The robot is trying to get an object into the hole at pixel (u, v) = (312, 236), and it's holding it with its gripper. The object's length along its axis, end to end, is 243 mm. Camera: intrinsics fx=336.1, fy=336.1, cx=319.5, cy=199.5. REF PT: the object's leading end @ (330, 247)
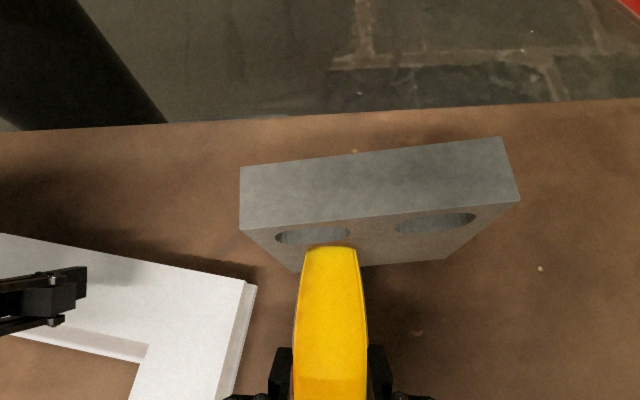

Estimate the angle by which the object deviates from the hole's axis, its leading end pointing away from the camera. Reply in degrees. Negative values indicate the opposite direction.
6.4
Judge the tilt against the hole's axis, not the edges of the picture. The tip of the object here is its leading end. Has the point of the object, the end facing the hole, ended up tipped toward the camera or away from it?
Away from it
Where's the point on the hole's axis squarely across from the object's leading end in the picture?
(313, 238)
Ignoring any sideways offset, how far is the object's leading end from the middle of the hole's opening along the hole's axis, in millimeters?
1.0 mm
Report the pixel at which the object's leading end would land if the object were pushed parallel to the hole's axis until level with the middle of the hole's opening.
(330, 245)
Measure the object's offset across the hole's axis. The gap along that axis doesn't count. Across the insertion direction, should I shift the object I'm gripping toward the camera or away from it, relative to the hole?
I should shift it toward the camera.
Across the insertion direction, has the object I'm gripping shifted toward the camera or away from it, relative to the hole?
It has shifted away from the camera.
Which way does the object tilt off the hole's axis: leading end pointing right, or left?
Right
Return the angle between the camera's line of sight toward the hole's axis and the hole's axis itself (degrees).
75.1°
